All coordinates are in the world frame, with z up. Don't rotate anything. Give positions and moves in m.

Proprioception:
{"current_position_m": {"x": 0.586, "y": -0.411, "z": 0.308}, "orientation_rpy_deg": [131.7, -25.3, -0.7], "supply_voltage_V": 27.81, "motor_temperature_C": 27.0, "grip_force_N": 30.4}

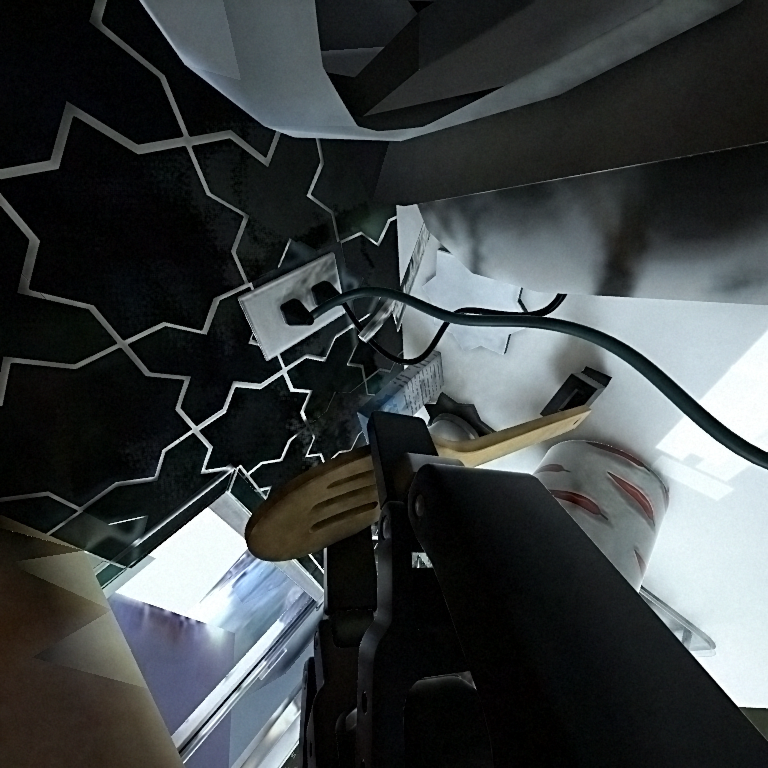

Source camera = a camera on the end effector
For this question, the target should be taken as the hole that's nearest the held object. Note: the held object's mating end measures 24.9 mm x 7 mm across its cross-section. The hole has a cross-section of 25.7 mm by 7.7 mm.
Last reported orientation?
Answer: [131.7, -25.3, -0.7]
